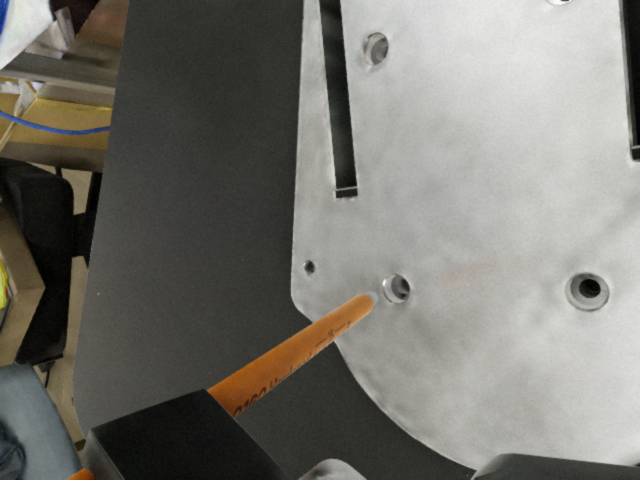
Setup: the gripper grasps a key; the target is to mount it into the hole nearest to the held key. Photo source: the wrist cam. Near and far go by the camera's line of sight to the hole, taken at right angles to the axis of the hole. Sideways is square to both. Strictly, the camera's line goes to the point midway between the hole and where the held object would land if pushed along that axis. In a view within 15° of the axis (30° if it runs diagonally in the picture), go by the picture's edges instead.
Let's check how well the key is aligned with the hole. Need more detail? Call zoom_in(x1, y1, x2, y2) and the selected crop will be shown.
zoom_in(300, 240, 410, 350)
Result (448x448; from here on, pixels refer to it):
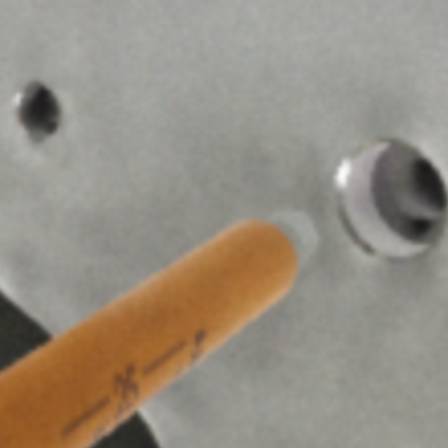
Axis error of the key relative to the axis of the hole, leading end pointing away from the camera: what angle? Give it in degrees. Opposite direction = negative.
11
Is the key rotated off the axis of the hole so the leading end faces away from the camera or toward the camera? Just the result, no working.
away
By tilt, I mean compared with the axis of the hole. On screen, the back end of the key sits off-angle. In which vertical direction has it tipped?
Down
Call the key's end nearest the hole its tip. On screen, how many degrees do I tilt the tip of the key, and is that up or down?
6°, down
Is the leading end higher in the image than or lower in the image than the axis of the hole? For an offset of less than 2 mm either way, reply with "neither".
neither
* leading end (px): (296, 233)
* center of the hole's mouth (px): (391, 200)
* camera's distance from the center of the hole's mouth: 20.3 cm
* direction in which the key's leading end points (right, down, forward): [0.41, -0.11, 0.90]
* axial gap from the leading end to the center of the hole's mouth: 19 mm
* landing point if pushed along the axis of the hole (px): (391, 198)
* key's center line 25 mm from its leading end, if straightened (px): (145, 287)
